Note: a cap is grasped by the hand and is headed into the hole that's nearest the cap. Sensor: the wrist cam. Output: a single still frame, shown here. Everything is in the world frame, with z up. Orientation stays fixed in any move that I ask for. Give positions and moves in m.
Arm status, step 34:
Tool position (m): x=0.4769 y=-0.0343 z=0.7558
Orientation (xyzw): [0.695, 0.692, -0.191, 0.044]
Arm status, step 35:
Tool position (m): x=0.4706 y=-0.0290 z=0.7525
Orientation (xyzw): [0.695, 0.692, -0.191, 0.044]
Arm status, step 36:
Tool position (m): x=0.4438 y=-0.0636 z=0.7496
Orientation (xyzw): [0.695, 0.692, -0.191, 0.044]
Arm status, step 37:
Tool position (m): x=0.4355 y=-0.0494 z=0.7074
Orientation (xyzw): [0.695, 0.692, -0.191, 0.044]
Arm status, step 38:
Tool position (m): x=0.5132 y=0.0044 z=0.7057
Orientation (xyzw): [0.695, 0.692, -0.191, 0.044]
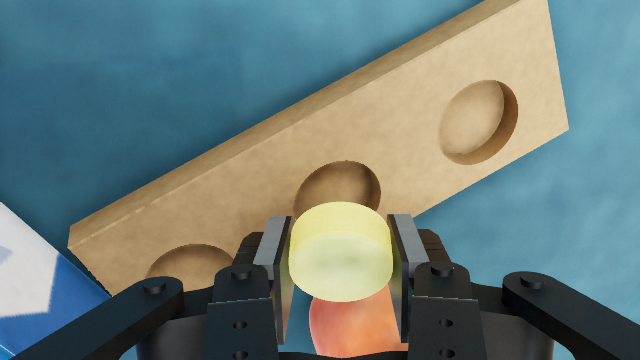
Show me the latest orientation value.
[0.695, 0.692, -0.191, 0.044]
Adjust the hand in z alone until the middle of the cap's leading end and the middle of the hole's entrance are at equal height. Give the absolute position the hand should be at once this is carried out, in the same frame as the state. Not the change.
x=0.5132 y=0.0044 z=0.6867
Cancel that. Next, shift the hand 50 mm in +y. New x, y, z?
x=0.5132 y=0.0544 z=0.7057
